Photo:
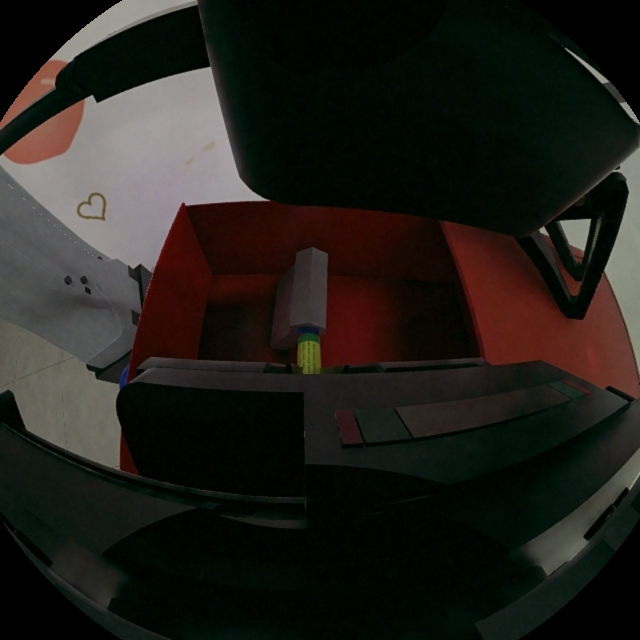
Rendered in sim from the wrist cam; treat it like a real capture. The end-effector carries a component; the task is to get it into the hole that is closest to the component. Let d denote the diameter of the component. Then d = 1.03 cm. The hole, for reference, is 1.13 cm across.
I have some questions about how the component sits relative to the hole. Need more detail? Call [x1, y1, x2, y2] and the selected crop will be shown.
[260, 280, 360, 380]
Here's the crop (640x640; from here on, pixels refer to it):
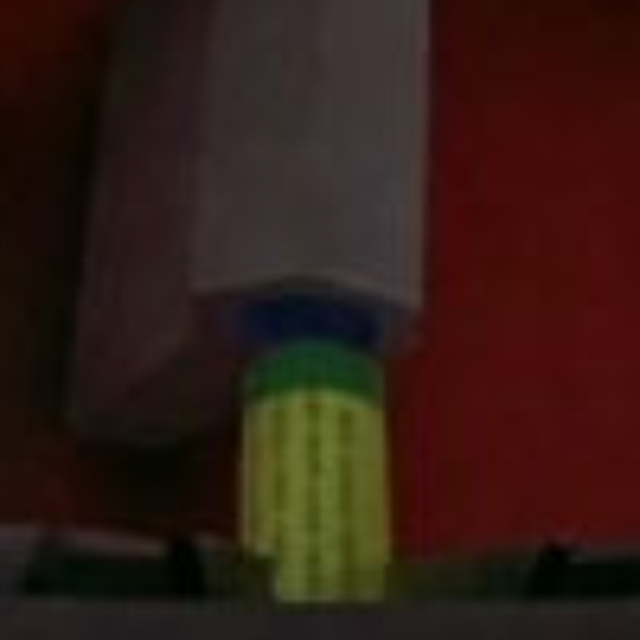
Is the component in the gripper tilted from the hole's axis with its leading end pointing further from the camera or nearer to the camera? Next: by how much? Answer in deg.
Further, 9.7 degrees
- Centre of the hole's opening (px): [304, 326]
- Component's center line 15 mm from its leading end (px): [315, 546]
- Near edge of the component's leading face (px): [314, 326]
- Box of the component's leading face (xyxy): [244, 326, 381, 396]
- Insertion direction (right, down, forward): [0.03, -0.91, 0.42]
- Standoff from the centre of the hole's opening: 2 mm
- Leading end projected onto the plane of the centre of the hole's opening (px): [314, 335]
